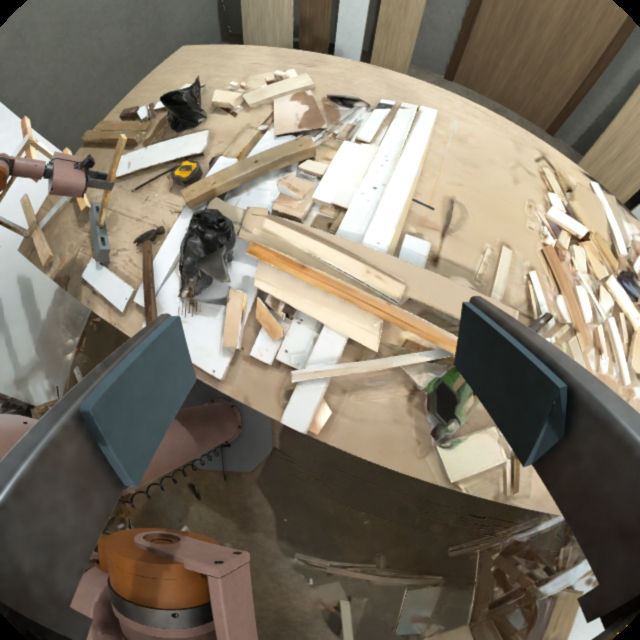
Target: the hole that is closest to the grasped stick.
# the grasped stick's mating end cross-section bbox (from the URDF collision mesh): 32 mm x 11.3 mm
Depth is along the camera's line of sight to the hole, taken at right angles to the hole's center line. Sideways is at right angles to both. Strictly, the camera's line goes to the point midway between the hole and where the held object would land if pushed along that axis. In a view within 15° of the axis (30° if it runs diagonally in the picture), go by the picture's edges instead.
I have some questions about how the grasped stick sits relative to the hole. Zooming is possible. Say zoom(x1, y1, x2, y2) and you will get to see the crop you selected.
zoom(50, 160, 150, 260)
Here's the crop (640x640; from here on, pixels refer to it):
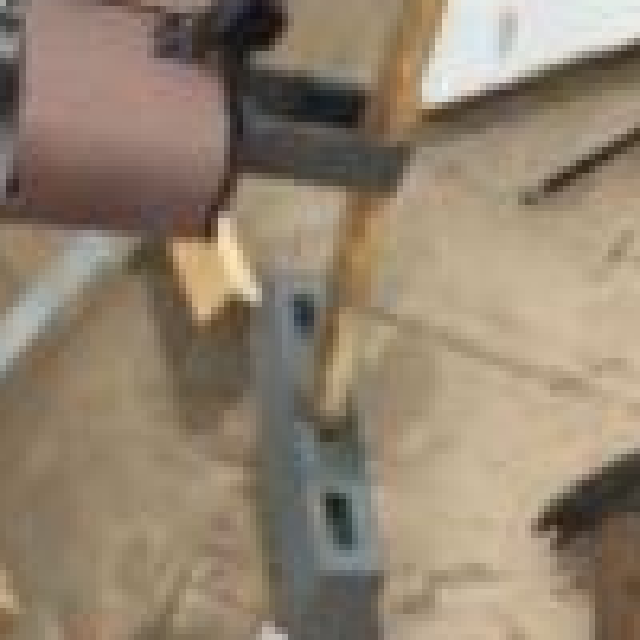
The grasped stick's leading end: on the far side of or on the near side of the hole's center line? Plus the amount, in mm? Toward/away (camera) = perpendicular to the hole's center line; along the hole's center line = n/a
Can't tell exactly from this view: somewhere between 11.0 mm to the near side and 6.0 mm to the far side. A closer look or another angle would help.
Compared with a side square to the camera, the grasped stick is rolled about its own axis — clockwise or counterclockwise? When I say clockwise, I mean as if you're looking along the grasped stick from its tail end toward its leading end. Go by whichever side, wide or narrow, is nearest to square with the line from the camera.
counterclockwise
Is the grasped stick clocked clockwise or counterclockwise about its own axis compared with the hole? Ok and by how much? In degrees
Hard to tell from this view: somewhere between 20° clockwise and 11° counterclockwise. I'd look again from closer, or from another side.
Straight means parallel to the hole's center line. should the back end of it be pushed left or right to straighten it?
right
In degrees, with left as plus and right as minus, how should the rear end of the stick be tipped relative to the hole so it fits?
-8°
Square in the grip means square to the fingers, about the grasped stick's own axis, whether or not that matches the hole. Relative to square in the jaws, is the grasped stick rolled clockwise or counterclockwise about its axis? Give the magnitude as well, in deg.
Unclear from this view: somewhere between 14° clockwise and 17° counterclockwise. A closer look or another angle would help.
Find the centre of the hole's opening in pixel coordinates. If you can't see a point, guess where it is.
(321, 414)
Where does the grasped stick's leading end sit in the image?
(321, 406)
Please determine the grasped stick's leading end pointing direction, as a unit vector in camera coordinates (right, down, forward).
[-0.59, 0.58, 0.57]
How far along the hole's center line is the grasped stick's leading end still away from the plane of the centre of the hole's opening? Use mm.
Can't tell exactly at this size: roughly 0 to 66 mm. A closer look would settle it.
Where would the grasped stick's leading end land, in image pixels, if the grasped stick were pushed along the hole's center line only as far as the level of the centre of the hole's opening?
(317, 415)
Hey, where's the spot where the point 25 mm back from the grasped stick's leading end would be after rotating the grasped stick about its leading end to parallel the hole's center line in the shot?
(337, 364)
